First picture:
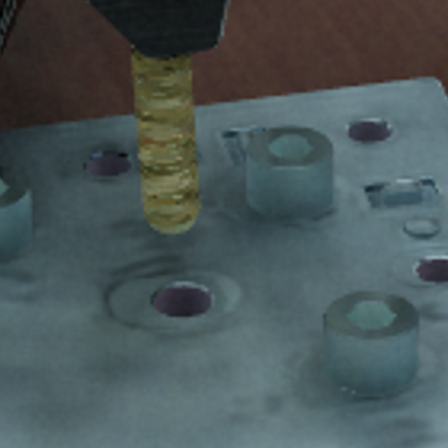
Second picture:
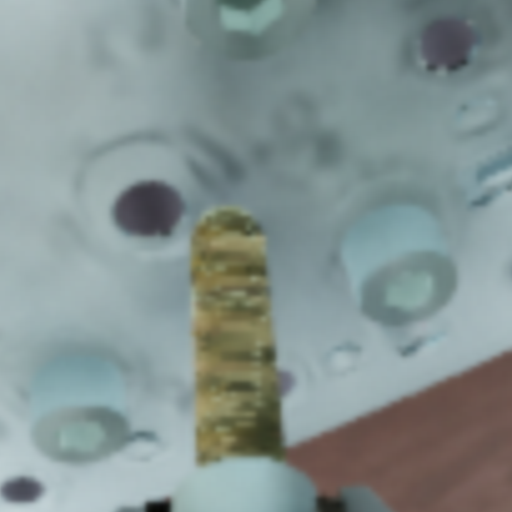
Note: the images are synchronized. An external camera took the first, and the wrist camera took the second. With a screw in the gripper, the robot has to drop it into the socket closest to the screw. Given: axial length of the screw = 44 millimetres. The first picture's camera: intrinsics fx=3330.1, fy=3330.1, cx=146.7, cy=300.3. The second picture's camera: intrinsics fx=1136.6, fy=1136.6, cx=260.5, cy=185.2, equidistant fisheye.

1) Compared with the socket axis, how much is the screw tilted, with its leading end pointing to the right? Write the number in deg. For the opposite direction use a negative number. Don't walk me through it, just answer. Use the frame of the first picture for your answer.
2

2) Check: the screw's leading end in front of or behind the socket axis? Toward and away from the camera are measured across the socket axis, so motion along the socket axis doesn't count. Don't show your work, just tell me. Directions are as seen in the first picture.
behind

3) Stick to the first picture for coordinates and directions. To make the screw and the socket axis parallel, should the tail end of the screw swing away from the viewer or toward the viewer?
away

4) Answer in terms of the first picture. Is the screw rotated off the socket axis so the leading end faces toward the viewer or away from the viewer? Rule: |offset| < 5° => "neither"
away

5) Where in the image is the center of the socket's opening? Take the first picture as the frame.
x=182, y=299

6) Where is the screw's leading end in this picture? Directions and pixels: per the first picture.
x=171, y=220

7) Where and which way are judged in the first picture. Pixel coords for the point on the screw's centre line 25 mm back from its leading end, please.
x=161, y=72

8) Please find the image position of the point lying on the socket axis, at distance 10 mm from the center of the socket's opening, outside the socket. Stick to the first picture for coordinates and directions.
x=181, y=238

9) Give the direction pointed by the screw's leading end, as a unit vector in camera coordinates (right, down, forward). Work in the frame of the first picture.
[0.06, 0.77, 0.63]

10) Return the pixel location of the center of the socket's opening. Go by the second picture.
x=149, y=211

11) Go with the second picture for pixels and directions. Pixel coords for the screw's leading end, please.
x=228, y=226

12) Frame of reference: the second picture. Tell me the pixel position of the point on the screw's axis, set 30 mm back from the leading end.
x=242, y=448

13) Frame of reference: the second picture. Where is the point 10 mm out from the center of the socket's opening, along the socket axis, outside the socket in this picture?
x=159, y=271

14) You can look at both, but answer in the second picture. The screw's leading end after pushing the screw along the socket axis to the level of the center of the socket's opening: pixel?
x=217, y=182

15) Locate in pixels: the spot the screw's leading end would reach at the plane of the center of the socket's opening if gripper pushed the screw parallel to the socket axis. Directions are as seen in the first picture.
x=173, y=267

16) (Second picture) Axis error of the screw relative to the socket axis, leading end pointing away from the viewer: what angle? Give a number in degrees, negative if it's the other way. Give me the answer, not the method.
1

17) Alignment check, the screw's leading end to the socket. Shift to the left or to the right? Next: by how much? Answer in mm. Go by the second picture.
left, 8.1 mm

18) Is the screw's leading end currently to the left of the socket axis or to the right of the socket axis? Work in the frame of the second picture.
right
